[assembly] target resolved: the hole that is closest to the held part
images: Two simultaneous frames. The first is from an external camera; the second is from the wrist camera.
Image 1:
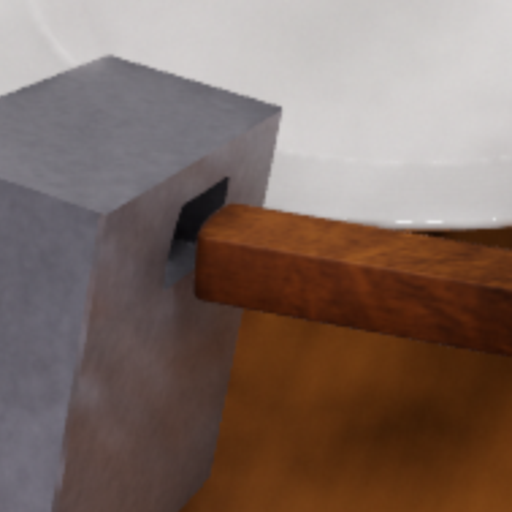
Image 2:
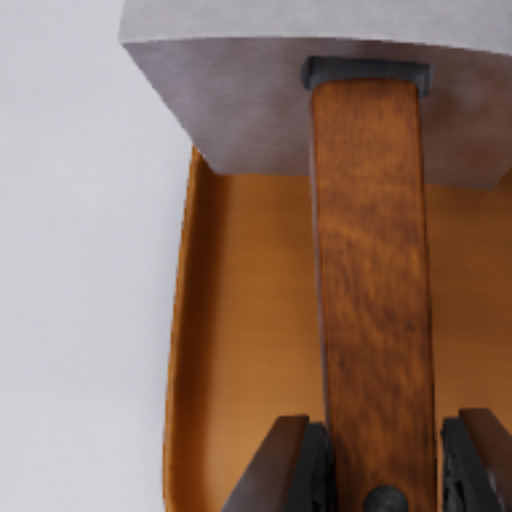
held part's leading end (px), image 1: (203, 248)
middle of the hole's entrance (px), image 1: (196, 232)
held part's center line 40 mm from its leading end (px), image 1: (484, 298)
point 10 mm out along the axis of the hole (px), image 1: (260, 253)
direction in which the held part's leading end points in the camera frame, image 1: [-0.95, -0.13, 0.29]
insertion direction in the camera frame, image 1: [-0.89, -0.27, 0.37]
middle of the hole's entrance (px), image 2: (365, 76)
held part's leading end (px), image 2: (361, 91)
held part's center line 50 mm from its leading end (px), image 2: (379, 424)
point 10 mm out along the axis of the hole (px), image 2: (359, 137)
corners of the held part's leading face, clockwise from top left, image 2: (304, 79), (415, 72), (413, 103), (311, 109)
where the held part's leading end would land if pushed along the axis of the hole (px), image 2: (362, 81)
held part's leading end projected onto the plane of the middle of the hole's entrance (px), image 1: (193, 245)
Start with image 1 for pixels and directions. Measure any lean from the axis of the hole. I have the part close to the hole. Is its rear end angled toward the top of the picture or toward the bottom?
Top
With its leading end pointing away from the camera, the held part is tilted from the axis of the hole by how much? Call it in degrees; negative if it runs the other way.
-3.8
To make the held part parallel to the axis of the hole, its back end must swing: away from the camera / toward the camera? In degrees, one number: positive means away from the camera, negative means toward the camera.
-3.8
